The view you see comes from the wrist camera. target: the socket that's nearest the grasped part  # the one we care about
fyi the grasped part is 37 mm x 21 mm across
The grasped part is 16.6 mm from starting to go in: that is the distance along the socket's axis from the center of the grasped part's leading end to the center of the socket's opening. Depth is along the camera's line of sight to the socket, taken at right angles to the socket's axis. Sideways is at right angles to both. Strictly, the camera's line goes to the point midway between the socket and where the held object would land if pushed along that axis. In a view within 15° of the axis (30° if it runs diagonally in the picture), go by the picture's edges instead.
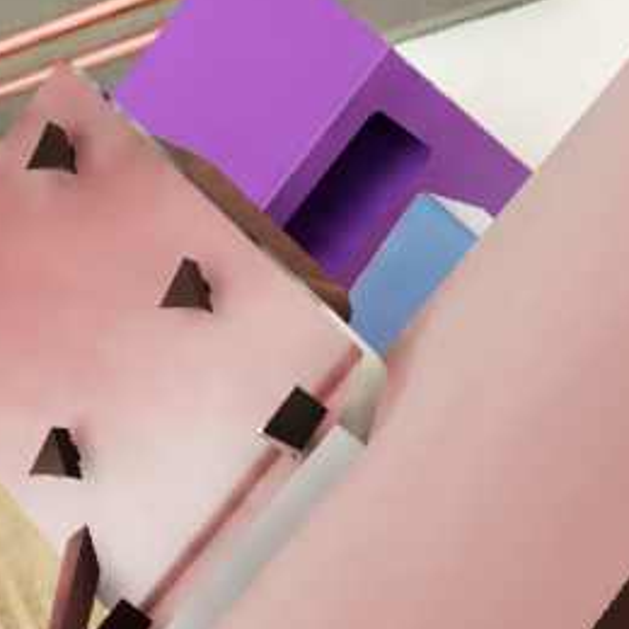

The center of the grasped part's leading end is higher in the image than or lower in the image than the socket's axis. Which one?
Lower
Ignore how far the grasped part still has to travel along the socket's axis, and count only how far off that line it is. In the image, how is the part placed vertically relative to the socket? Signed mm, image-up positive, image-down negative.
-2 mm
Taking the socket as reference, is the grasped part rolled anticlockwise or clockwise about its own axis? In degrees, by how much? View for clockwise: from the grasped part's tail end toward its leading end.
Anticlockwise, 8°
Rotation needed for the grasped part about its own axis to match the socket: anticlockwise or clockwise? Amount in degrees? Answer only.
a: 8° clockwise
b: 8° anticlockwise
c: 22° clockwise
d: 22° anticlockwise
a
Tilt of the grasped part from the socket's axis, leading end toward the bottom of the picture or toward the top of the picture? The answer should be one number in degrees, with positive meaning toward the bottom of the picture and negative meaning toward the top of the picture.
0
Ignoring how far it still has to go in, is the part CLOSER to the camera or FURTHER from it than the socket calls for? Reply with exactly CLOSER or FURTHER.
CLOSER
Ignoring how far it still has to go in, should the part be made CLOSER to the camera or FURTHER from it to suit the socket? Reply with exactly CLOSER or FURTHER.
FURTHER
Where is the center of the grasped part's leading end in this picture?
[384, 281]
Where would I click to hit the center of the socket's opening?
[338, 217]
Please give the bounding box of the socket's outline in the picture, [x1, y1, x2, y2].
[233, 107, 435, 313]
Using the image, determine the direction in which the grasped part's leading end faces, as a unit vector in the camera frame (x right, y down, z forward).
[-0.67, -0.63, 0.40]
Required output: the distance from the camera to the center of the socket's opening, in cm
18.7 cm
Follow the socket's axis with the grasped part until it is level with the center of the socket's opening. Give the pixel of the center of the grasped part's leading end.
[324, 223]
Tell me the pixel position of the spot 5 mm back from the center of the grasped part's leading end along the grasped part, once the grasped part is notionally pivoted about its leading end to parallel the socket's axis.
[403, 300]
